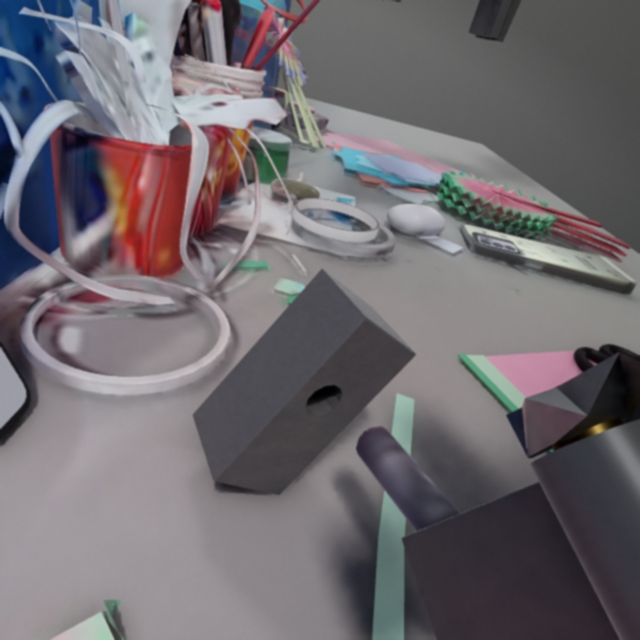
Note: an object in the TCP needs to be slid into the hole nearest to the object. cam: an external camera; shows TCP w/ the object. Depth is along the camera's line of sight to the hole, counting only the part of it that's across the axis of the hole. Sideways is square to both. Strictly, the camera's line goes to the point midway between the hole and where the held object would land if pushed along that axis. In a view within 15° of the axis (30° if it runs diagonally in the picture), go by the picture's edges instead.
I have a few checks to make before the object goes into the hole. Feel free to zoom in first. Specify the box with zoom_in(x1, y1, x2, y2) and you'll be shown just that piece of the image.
zoom_in(220, 310, 480, 570)
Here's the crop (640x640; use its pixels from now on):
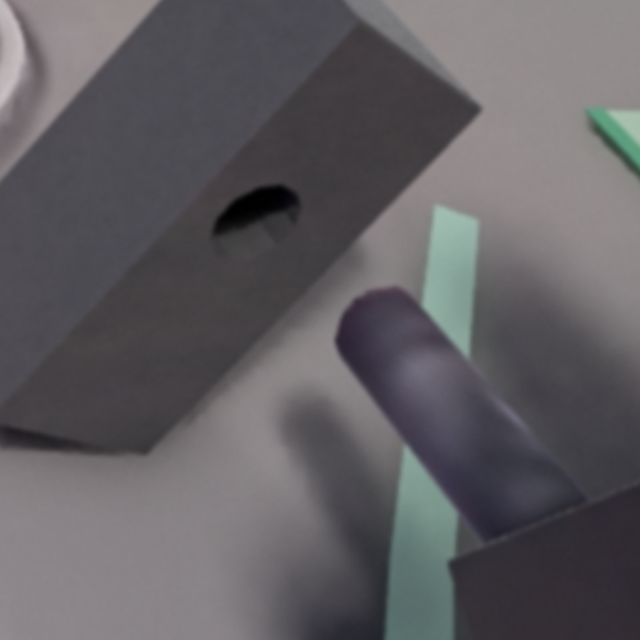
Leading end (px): (367, 313)
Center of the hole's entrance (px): (256, 223)
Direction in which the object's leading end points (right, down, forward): [-0.43, -0.45, 0.78]
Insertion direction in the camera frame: [-0.42, -0.55, 0.72]
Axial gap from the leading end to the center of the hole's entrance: 17.6 mm
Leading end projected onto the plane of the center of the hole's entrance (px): (300, 214)
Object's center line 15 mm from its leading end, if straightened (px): (435, 414)
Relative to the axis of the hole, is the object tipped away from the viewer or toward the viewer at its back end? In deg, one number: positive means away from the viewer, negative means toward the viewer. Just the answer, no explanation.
-6
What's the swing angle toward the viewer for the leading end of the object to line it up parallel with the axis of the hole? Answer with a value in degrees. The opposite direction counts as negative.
6
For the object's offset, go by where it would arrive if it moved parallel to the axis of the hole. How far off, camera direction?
3.6 mm too far from the camera.
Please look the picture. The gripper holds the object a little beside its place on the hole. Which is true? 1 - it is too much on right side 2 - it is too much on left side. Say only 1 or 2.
1
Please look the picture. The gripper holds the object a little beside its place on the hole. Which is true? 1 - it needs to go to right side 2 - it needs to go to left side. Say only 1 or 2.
2
